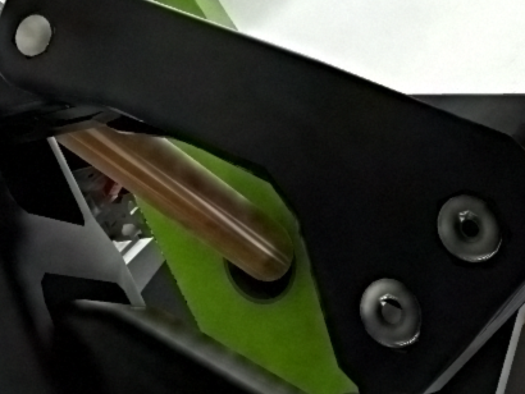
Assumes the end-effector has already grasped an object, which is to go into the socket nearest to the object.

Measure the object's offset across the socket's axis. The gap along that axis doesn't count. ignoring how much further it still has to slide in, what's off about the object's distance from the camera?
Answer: it's too close

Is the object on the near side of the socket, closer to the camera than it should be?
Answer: Yes

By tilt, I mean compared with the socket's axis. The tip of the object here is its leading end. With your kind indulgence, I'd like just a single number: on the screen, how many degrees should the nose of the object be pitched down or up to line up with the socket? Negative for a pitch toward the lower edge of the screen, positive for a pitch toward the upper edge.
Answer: +12°

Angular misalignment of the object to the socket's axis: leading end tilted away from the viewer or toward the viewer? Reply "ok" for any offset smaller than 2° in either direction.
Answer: ok

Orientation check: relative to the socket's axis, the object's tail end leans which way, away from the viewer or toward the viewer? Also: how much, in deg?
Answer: 0°
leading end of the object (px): (268, 251)
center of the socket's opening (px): (258, 259)
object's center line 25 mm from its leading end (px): (234, 226)
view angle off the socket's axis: 22°
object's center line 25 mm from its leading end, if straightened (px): (233, 247)
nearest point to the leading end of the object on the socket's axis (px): (253, 259)
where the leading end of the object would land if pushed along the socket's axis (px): (274, 252)
